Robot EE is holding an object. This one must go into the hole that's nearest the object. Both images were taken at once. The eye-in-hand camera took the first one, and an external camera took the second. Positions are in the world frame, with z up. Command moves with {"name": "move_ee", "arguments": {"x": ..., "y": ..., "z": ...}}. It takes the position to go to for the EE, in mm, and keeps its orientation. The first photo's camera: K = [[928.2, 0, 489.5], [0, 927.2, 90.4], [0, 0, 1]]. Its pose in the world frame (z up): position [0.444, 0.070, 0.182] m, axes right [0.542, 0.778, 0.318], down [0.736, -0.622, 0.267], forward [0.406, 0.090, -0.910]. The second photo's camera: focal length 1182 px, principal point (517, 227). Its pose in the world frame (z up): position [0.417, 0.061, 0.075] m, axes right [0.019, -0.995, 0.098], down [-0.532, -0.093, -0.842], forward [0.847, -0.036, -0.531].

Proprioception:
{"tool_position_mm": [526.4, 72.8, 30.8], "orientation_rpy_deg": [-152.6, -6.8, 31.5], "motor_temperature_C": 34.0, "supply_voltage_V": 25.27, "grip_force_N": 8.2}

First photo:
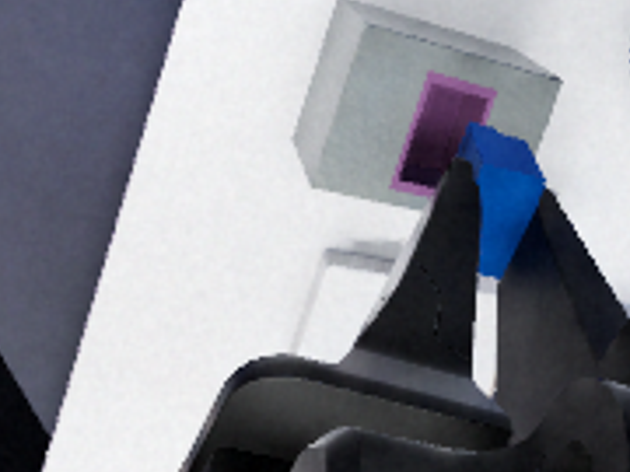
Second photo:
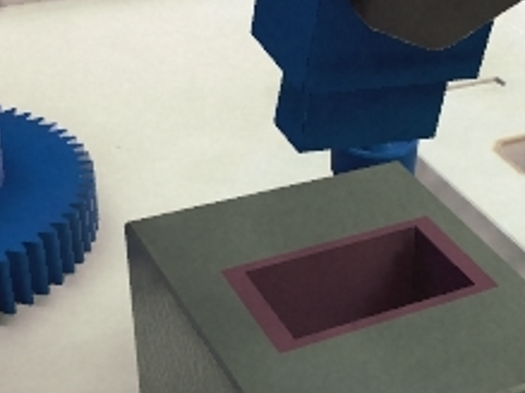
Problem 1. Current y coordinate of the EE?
72.8 mm
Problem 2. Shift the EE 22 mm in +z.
{"name": "move_ee", "arguments": {"x": 526.4, "y": 72.8, "z": 52.8}}
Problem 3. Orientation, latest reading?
[-152.6, -6.8, 31.5]
